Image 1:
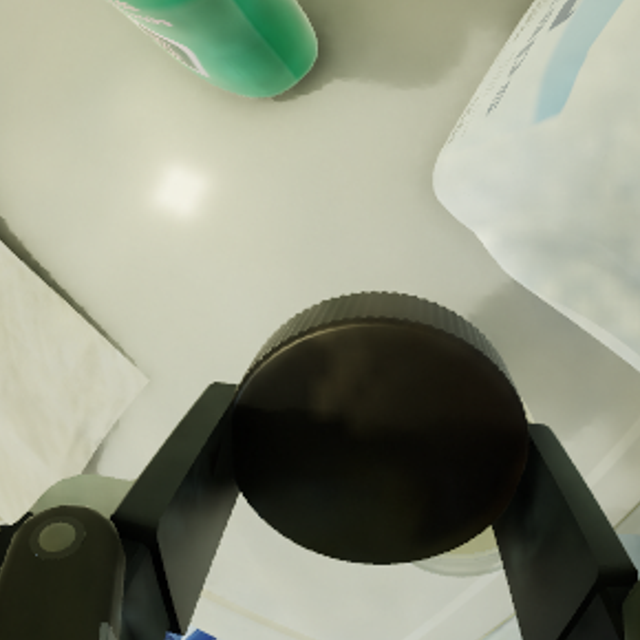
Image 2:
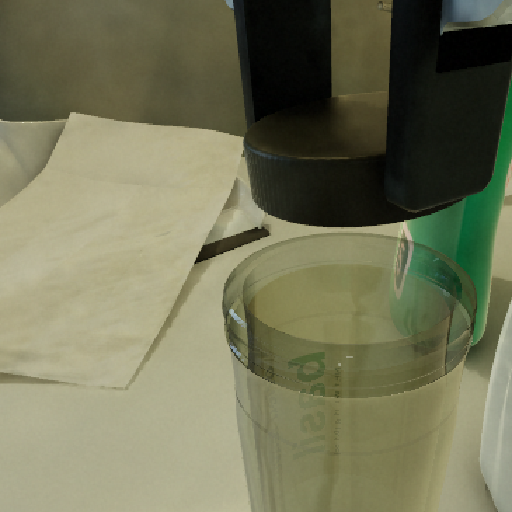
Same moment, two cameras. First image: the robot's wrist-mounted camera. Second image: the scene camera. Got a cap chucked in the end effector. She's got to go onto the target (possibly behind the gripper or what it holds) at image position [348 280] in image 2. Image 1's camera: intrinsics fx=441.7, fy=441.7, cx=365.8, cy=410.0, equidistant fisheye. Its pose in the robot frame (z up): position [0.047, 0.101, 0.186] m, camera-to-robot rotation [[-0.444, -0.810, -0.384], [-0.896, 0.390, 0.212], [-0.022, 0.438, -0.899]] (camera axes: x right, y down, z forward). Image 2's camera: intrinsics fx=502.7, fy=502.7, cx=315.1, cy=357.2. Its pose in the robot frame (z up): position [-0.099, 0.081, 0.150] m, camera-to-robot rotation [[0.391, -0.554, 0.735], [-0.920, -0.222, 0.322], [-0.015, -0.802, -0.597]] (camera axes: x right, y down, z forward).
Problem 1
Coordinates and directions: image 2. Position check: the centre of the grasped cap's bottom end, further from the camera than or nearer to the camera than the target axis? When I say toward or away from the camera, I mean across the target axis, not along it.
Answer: Further

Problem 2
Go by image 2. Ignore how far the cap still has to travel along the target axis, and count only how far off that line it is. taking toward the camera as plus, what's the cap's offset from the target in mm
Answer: -36.0 mm

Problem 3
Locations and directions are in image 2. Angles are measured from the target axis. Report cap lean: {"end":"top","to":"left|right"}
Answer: {"end":"top","to":"left"}

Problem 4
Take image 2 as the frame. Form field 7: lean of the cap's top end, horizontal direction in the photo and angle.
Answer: Left, 5°

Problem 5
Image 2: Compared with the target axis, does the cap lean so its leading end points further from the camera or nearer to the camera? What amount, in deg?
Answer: Further, 3°

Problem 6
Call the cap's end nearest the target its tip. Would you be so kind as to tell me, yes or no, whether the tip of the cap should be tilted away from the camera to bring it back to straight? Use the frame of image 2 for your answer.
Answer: No

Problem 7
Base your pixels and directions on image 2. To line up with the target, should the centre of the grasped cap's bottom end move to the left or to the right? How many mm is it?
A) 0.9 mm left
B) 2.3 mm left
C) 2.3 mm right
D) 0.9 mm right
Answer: B

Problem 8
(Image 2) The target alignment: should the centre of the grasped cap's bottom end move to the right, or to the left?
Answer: Left
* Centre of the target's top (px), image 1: (477,514)
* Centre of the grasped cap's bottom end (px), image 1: (378,425)
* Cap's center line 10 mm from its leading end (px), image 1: (376,458)
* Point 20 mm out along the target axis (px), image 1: (494,576)
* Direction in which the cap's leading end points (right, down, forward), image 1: [0.05, -0.52, 0.85]
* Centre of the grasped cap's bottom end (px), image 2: (363,179)
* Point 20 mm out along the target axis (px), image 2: (351,166)
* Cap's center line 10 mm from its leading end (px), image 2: (360,133)
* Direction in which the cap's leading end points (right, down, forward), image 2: [0.11, 0.77, 0.62]
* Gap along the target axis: 6.8 mm
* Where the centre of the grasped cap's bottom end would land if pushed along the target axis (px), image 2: (362,208)
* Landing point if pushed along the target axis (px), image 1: (378,409)
